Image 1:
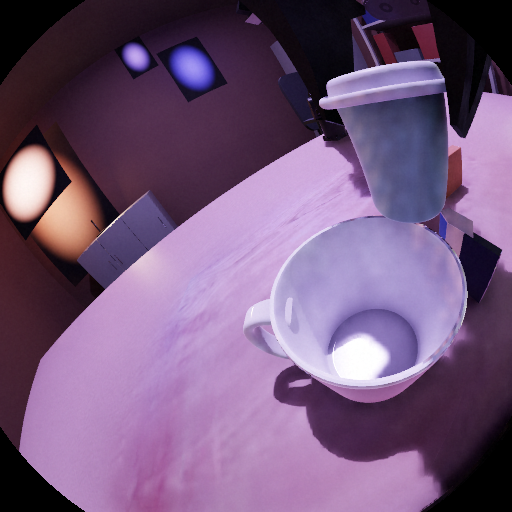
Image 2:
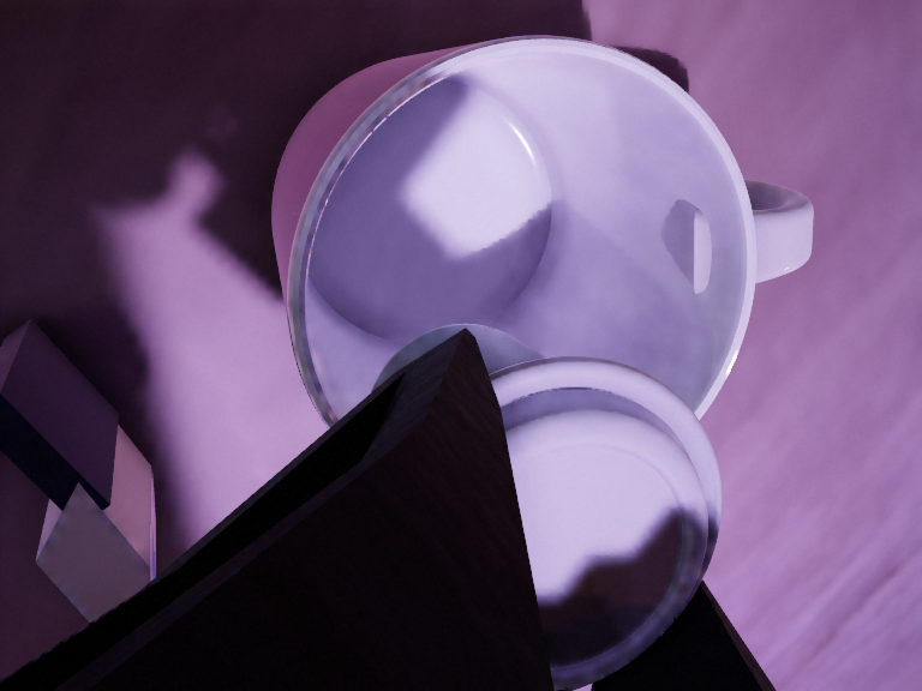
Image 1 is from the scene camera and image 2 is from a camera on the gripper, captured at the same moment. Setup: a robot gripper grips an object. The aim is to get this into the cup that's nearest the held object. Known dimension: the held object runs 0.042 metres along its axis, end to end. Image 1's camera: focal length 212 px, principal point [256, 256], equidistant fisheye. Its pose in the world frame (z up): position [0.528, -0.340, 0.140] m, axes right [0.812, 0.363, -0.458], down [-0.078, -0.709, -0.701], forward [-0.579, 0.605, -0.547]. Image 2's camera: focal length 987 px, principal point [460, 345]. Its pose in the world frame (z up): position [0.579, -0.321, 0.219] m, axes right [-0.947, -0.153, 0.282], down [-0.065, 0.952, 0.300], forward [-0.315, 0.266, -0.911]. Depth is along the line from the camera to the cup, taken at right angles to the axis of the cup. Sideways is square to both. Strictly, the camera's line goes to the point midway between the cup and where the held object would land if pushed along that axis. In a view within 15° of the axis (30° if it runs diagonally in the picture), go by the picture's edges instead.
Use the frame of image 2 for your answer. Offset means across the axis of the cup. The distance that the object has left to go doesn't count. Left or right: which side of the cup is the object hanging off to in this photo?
left

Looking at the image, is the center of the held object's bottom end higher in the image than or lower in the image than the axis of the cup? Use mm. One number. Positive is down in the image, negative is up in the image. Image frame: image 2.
+8.0

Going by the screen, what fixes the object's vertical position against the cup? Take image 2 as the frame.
Bring it higher

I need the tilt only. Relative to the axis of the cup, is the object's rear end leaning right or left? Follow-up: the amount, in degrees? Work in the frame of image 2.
Left, 0.3 degrees
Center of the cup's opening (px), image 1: [364, 277]
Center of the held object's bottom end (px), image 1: [409, 202]
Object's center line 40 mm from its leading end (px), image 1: [381, 74]
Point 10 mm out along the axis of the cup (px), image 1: [361, 258]
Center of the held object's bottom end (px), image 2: [454, 407]
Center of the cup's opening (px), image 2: [540, 297]
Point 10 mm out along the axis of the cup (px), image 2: [564, 314]
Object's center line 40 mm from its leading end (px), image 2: [564, 554]
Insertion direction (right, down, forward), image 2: [-0.28, -0.30, 0.91]
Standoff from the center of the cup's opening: 22.2 mm
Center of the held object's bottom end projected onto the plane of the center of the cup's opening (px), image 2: [415, 356]
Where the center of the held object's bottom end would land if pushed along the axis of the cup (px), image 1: [410, 251]
